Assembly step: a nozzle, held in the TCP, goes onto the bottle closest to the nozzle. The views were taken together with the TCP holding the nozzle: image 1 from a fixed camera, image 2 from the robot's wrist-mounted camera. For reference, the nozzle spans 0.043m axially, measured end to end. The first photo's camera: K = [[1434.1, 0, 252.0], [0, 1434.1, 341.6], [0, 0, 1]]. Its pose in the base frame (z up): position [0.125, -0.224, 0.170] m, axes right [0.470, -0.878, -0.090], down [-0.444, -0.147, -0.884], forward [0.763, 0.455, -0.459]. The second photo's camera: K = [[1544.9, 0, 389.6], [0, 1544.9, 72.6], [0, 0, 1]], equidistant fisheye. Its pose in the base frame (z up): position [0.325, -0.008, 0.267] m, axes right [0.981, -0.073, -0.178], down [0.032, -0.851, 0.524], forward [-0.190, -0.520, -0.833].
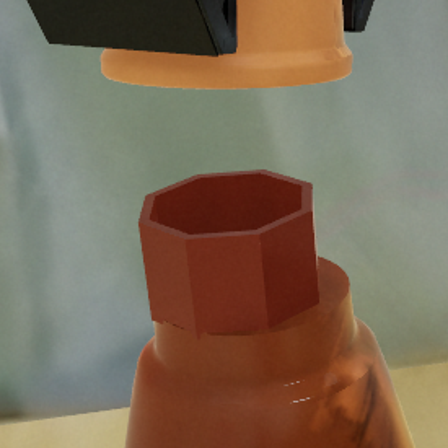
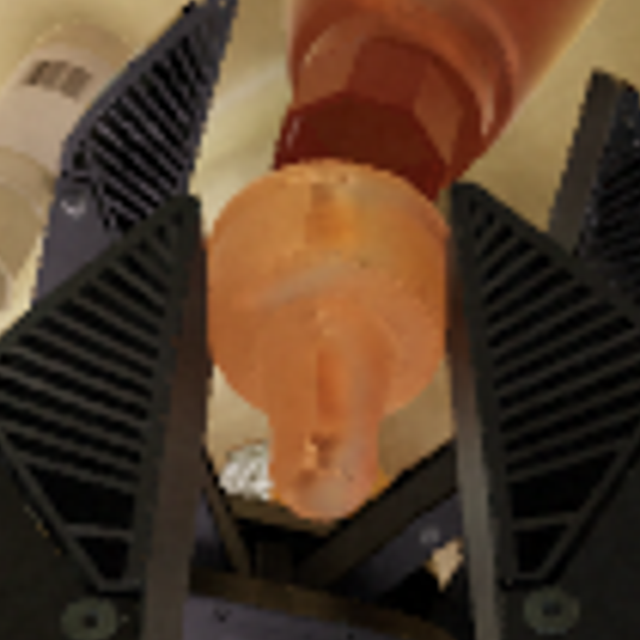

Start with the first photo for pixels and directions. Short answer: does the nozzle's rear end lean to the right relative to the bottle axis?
Yes
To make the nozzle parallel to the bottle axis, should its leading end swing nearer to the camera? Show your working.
If it were straight, the nozzle would be seen about 73° from end-on
It's seen about 83° from end-on
Its rear end leans 83 - 73 = 10° further from the camera, so its leading end points nearer to the camera
Final answer: No
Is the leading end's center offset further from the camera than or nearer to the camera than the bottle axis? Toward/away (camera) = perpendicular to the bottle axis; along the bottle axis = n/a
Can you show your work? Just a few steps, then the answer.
The first photo: leading end at [227, 74], bottle at [226, 202]
The second photo: leading end at [329, 261], bottle at [358, 166]
Let g be the gap along the axis, d the offset away from the first photo's camera, and s the offset to the right in the first photo
s ≈ 1.8 mm
In the first photo it looks 16.4 mm out along the axis: 0.93 g + 0.37 d = 16.4
In the second photo it looks 12.9 mm out along the axis: 0.61 g - 0.62 d + 0.5 s = 12.9
Solving: g = 18.2 mm, d = -1.4 mm
Final answer: Nearer
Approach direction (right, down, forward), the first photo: [0.09, 0.88, 0.46]
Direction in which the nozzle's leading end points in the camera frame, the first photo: [0.00, 0.96, 0.29]
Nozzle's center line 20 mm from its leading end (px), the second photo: [327, 364]
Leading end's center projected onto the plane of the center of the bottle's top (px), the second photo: [357, 179]
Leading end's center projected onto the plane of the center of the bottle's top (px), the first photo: [240, 205]
